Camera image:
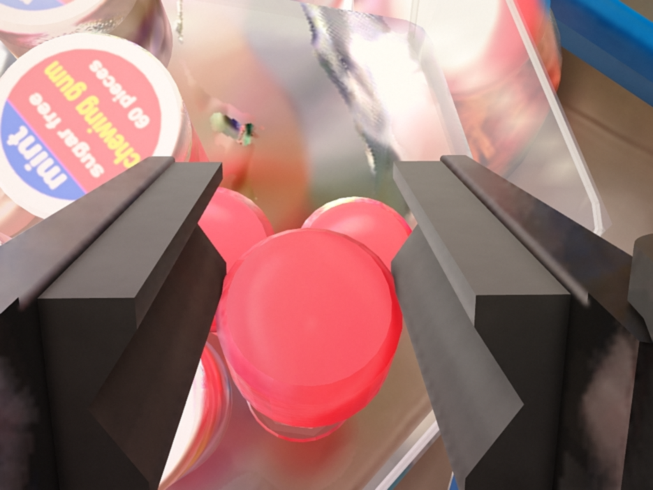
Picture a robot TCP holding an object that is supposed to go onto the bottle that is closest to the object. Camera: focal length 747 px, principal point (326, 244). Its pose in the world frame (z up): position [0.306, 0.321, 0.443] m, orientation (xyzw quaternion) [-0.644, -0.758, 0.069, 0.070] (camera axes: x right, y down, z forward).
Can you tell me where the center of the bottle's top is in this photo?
(299, 381)
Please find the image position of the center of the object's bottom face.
(309, 344)
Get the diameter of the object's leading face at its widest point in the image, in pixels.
165
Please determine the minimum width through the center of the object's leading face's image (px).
158
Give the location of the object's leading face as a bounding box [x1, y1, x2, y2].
[226, 268, 391, 427]
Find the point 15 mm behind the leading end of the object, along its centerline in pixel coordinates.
(309, 314)
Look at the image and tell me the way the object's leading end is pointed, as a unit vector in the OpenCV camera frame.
[-0.02, 0.43, 0.90]
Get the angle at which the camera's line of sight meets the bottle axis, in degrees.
1
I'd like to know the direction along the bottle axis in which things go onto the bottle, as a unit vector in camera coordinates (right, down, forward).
[-0.02, 0.20, 0.98]
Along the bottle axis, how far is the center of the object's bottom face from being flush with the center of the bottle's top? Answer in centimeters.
Unclear from nearly end-on: about 3.20 to 4.90 cm. A side view would settle it.
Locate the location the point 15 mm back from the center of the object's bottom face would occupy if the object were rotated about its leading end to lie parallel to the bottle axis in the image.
(309, 338)
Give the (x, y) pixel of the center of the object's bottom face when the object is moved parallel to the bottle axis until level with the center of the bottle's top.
(310, 354)
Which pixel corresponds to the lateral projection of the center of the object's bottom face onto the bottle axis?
(296, 377)
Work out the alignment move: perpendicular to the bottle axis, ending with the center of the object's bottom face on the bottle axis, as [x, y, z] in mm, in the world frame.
[6.0, -1.3, 0.0]
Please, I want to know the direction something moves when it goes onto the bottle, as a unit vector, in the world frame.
[0.00, 0.00, -1.00]
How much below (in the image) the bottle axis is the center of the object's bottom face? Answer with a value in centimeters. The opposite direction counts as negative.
-0.57
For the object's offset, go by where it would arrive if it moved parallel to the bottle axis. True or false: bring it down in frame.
True
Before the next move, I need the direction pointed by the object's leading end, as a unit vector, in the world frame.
[0.24, 0.04, -0.97]
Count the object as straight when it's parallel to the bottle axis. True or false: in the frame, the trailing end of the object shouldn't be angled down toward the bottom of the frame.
False
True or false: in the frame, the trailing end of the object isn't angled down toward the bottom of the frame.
True
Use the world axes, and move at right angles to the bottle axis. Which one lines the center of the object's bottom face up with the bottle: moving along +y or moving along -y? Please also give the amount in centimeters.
0.13 cm -y
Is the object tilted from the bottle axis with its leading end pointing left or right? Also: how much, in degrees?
0°
